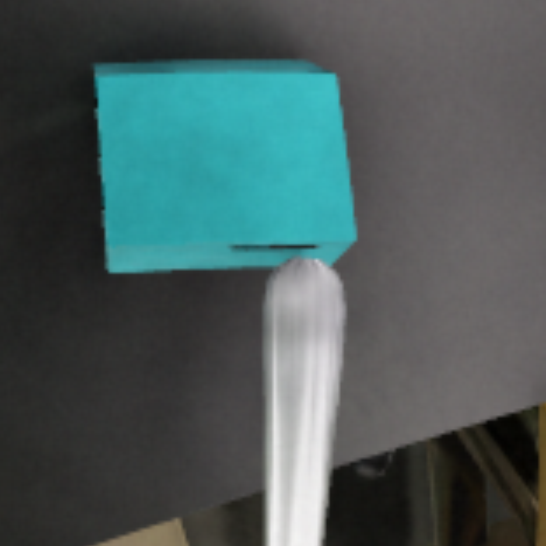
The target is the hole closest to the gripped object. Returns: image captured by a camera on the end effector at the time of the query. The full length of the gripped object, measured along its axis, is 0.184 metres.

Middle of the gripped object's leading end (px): (305, 258)
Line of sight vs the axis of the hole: 75 degrees
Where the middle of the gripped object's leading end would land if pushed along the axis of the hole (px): (304, 245)

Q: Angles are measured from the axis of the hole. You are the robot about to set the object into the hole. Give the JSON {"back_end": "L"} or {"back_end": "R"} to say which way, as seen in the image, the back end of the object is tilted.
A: {"back_end": "L"}

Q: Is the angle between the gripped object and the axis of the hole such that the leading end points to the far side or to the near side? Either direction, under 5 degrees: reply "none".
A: none

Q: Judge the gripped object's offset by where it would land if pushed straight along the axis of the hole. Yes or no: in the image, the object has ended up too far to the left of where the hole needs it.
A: No
